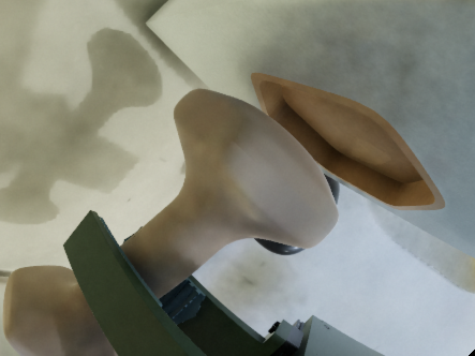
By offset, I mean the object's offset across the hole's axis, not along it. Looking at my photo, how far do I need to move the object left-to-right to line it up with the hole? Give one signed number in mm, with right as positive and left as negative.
+20.9 mm

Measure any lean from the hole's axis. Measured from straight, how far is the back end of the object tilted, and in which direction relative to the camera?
3°, toward the camera

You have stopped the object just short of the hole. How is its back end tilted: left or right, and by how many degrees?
Left, 5°

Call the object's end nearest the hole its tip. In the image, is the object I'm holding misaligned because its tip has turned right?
Yes
